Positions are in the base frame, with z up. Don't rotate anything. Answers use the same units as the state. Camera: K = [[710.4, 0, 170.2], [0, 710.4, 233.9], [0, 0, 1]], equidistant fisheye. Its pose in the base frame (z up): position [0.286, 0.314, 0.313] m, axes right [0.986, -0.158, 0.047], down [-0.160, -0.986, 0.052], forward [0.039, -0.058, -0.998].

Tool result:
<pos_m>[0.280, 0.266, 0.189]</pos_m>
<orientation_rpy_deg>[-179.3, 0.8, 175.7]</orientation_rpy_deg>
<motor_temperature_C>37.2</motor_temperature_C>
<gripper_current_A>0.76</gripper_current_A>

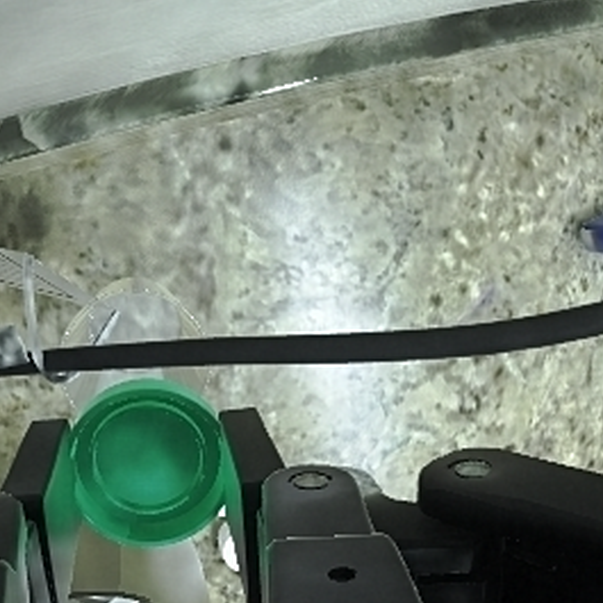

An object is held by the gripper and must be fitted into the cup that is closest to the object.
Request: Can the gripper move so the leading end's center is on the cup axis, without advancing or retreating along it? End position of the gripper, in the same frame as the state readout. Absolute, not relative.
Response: [0.276, 0.257, 0.189]
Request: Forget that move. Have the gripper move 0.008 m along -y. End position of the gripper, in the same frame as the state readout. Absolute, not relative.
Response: [0.280, 0.258, 0.189]
